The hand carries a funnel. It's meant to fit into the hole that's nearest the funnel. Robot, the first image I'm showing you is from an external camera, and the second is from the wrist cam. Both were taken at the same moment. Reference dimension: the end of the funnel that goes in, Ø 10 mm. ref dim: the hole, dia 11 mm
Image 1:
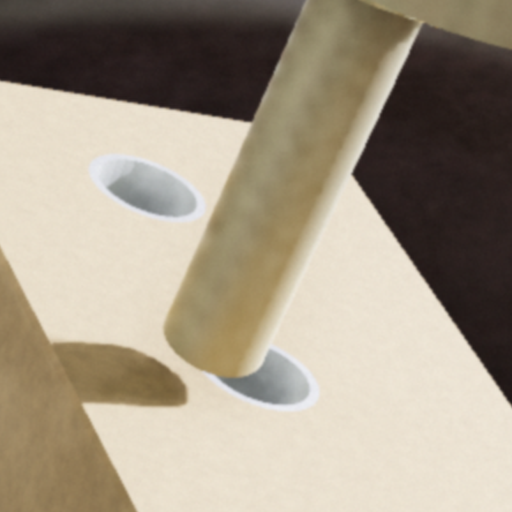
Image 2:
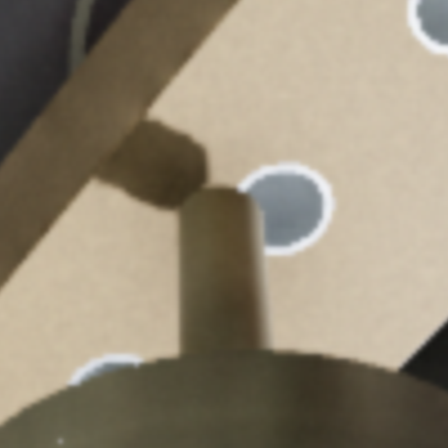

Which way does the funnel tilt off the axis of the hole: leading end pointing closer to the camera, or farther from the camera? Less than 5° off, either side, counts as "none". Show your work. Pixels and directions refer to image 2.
Leading end at [219, 220]
30 mm back along its center line: [229, 396]
If it were straight, that would be at [268, 379]
The difference has a component of 5.7 px farther from the camera
At about 7.53 px/mm, that's 5.7 / 7.53 = 0.8 mm
Its tail end leans asin(0.8 / 30) = 2° that way, so its leading end points closer to the camera
Answer: none
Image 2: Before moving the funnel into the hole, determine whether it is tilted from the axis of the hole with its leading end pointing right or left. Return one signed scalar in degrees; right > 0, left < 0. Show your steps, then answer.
Leading end at [219, 220]
30 mm back along its center line: [229, 396]
If it were straight, that would be at [268, 379]
The difference has a component of 42.0 px left
At about 9.83 px/mm, that's 42.0 / 9.83 = 4.3 mm
Its tail end leans asin(4.3 / 30) = 8° that way, so its leading end points right
Answer: +8
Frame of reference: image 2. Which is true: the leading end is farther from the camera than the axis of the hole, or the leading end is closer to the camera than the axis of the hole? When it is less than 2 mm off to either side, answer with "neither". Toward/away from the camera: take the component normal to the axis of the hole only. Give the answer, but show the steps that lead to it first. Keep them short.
Image 2: leading end at [219, 220], hole at [280, 210]
Image 1: leading end at [213, 341], hole at [257, 371]
Let g be the gap along the axis, d the offset away from image 2's camera, and s the offset to the right in image 2
s ≈ -7.2 mm
In image 2 it looks -1.3 mm out along the axis: 0.57 g + 0.82 d + 0.03 s = -1.3
In image 1 it looks 1.0 mm out along the axis: 0.88 g - 0.01 d + 0.47 s = 1.0
Solving: g = 4.9 mm, d = -4.7 mm
Answer: Closer
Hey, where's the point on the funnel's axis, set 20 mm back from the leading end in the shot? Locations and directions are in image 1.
[288, 178]
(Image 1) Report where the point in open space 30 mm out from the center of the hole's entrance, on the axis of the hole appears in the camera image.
[372, 109]
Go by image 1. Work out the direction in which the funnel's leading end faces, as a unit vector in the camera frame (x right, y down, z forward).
[-0.39, 0.74, 0.55]
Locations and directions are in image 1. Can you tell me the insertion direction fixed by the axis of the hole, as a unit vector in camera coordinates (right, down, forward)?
[-0.39, 0.82, 0.42]
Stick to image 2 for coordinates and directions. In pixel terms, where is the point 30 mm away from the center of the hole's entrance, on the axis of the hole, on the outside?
[335, 361]
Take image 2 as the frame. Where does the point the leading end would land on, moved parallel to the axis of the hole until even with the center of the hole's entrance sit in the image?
[213, 198]
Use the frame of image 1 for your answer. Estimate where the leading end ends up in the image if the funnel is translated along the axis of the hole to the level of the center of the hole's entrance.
[195, 382]
